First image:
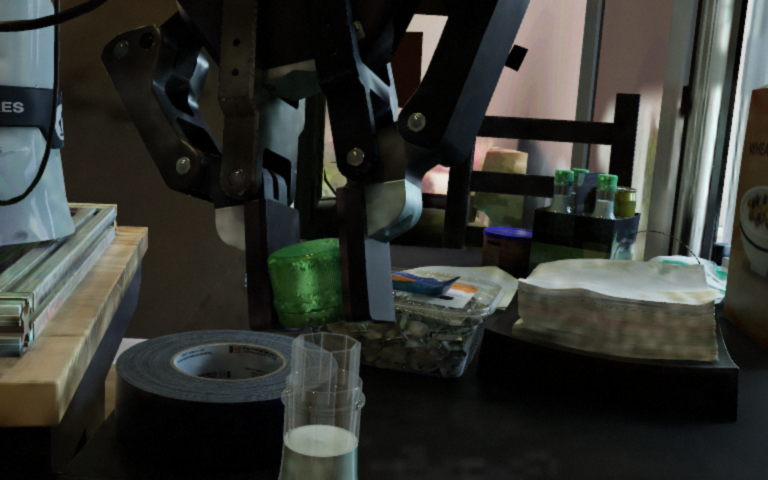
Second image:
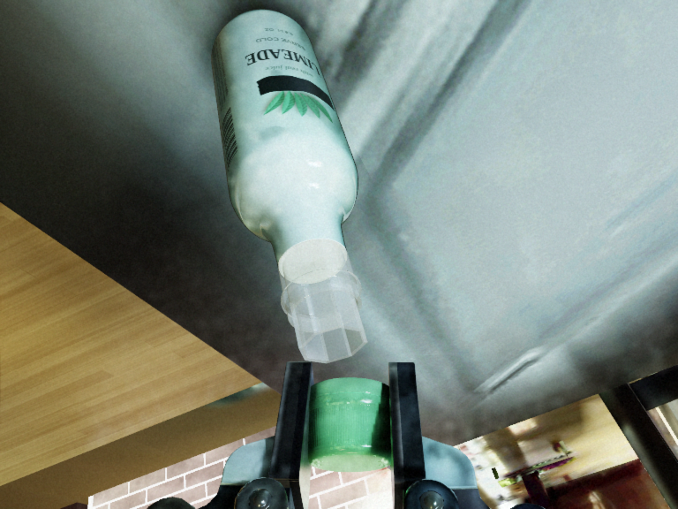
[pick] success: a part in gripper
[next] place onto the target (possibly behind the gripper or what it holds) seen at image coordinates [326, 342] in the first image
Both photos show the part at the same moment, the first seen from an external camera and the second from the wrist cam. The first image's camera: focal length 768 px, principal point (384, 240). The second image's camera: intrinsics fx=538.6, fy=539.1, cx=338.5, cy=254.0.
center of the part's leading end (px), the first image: (322, 313)
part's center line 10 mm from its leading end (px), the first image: (315, 280)
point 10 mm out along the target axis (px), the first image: (328, 310)
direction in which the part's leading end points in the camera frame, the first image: [0.17, 0.97, 0.18]
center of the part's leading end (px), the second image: (349, 392)
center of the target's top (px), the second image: (333, 345)
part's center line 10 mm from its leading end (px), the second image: (350, 427)
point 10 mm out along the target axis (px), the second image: (341, 375)
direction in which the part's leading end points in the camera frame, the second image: [0.00, -0.83, 0.55]
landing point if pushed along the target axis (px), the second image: (341, 358)
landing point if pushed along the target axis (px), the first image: (320, 351)
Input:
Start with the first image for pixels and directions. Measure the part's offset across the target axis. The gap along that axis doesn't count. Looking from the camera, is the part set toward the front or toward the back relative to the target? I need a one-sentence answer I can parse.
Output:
It is set toward the front.
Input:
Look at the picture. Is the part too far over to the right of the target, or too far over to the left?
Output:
left
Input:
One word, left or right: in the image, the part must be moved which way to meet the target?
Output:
right
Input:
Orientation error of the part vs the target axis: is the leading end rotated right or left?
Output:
right
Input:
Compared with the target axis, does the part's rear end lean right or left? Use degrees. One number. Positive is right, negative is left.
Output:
-14
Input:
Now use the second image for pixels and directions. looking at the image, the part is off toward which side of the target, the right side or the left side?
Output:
the right side
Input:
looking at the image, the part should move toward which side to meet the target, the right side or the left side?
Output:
the left side
